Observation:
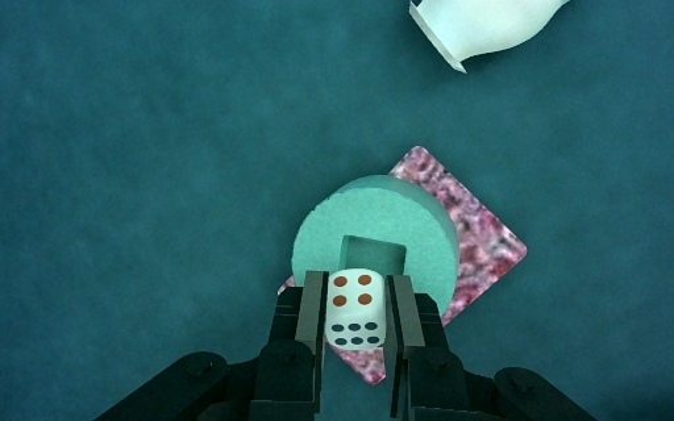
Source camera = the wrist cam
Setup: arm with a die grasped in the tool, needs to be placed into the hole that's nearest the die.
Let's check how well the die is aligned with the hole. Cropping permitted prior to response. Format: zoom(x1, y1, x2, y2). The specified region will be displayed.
zoom(280, 200, 460, 380)
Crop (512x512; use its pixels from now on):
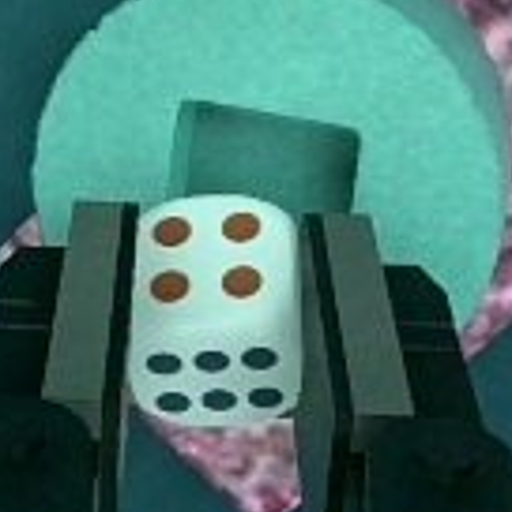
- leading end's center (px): (218, 244)
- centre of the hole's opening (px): (258, 199)
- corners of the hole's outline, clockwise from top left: (177, 96), (363, 129), (338, 303), (157, 267)
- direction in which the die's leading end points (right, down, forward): [0.06, -0.68, 0.73]
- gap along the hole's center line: 22.0 mm
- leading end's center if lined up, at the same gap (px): (217, 264)
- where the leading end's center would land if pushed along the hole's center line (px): (259, 181)

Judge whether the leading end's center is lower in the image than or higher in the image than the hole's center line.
higher

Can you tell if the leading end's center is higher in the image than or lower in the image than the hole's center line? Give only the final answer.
higher

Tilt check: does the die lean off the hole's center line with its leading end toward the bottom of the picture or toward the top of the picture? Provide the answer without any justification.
up

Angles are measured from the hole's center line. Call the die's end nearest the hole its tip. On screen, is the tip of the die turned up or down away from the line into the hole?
up

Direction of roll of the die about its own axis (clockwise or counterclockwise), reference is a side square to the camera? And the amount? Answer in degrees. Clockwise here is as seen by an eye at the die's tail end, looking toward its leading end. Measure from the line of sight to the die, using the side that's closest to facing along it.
8 degrees counterclockwise

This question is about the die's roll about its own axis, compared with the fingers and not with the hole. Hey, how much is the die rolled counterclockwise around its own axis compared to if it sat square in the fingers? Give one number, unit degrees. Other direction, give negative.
10

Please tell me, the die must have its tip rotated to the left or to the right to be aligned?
To the right.

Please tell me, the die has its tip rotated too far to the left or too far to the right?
Too far to the left.

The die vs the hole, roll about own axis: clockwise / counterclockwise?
counterclockwise

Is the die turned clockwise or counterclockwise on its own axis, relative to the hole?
counterclockwise
